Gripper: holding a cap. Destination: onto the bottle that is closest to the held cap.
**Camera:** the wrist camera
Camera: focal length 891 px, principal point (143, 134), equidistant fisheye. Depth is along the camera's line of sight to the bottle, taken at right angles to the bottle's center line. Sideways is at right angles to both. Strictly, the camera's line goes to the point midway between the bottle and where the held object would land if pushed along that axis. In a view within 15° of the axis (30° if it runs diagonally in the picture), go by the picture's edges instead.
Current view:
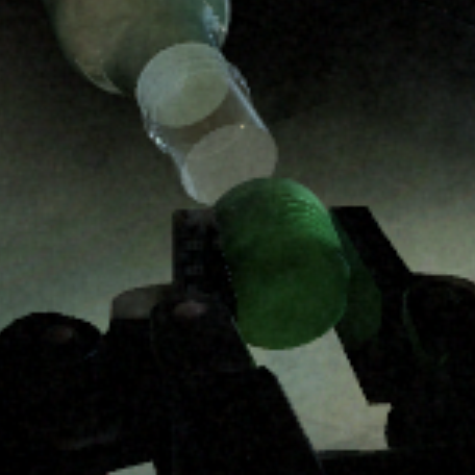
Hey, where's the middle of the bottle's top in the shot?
(230, 165)
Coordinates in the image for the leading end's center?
(265, 233)
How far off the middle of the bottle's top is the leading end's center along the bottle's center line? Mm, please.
15.0 mm
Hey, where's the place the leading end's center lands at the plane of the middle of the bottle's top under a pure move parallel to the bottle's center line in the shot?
(239, 187)
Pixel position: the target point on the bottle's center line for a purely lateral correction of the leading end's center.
(255, 211)
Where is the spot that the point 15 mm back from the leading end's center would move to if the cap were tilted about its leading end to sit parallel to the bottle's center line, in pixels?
(293, 284)
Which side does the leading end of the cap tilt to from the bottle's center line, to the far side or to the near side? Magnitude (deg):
16 deg to the far side
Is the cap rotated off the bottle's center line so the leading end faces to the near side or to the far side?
Far side
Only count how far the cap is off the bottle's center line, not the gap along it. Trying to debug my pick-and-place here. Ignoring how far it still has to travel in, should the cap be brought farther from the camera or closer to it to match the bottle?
Closer
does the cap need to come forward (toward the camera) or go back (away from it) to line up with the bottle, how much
forward, 6.6 mm
